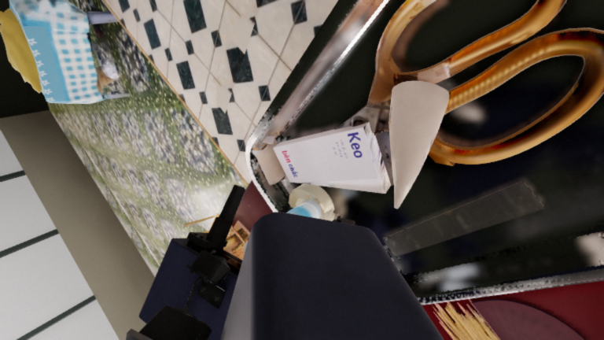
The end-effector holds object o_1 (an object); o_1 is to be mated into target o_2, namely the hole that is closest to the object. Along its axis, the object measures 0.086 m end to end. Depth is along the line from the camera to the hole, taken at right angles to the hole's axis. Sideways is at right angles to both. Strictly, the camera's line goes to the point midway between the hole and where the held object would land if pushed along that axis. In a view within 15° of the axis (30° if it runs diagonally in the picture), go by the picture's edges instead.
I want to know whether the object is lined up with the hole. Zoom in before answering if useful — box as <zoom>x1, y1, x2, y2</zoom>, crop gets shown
<zoom>280, 180, 380, 280</zoom>
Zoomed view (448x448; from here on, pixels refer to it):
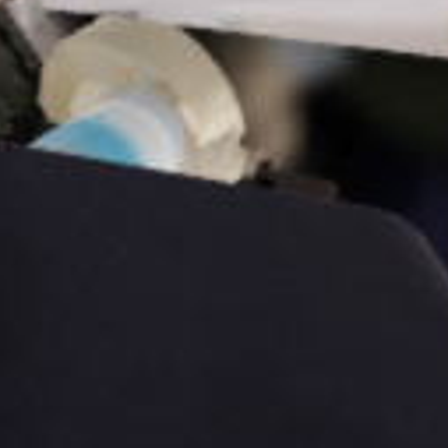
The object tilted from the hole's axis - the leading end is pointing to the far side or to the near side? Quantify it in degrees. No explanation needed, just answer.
far side, 18°
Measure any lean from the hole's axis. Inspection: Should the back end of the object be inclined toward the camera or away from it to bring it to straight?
The back end should be inclined 18° away from the camera.
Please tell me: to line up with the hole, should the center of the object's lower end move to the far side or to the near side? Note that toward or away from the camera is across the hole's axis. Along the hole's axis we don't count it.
far side
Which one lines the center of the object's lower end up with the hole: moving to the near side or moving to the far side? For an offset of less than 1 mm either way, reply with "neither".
far side
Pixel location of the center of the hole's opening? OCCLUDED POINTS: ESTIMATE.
[116, 137]
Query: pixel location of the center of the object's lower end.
[137, 139]
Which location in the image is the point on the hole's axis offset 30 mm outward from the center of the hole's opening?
[23, 204]
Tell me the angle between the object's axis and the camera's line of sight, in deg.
33°
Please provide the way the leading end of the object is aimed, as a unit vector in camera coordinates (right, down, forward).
[0.46, -0.18, 0.87]
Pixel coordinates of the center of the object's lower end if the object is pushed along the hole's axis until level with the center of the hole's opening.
[165, 118]
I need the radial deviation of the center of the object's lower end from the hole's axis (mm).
17.4 mm
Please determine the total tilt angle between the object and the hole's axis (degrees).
18°
